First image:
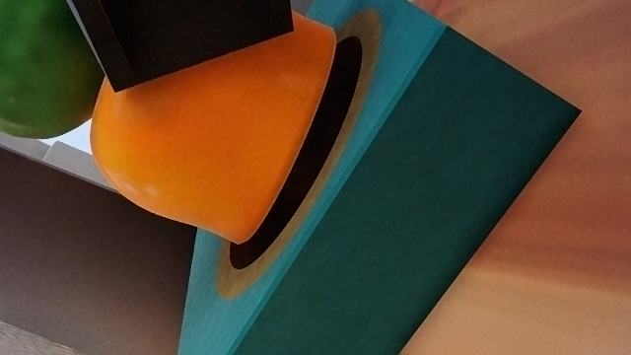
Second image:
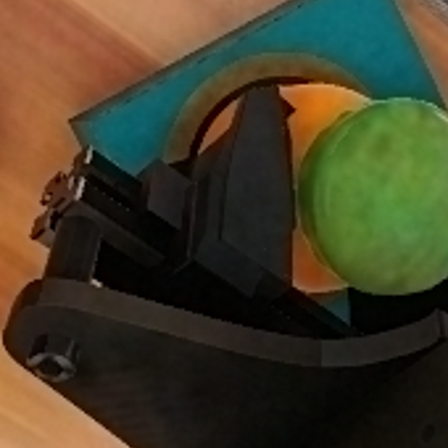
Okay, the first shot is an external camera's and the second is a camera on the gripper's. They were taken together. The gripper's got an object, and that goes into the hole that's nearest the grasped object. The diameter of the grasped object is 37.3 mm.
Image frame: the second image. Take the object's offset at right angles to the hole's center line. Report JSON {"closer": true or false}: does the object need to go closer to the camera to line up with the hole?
{"closer": false}
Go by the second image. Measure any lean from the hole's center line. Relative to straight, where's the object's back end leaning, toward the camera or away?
It's leaning away from the camera.
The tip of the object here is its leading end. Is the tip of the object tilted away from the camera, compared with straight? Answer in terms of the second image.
No
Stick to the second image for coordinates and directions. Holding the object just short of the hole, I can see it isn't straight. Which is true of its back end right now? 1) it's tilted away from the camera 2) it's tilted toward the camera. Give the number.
1
